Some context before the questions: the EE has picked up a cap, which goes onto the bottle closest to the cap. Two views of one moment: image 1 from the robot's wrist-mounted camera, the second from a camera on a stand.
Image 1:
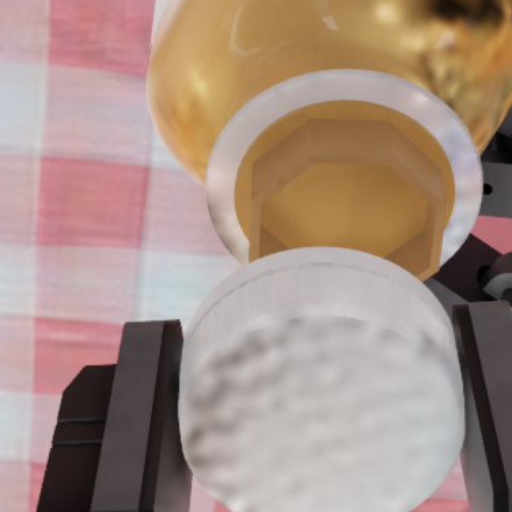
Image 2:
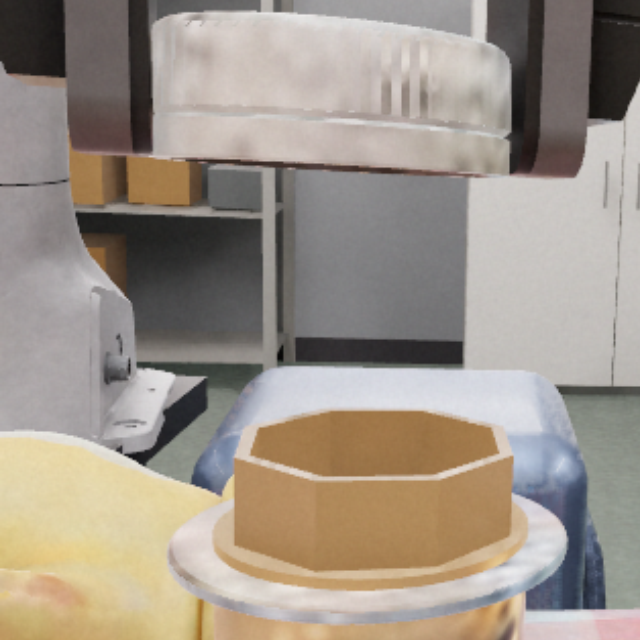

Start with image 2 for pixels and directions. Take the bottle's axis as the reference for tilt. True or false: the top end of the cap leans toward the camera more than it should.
False
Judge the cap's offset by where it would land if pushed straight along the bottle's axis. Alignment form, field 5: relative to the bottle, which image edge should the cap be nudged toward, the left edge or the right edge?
Right edge
